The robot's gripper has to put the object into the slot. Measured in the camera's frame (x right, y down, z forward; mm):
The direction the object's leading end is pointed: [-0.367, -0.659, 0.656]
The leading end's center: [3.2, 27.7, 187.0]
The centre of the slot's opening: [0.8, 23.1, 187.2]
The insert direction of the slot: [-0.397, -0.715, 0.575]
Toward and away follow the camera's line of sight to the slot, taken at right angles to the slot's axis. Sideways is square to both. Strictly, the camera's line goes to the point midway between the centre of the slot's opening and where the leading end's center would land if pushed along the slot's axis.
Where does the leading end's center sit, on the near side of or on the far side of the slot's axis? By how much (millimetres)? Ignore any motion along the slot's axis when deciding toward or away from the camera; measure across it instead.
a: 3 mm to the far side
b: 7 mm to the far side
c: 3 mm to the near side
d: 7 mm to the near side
a

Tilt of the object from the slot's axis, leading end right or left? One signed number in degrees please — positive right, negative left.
0

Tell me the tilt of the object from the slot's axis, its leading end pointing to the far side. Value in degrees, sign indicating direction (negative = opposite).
6
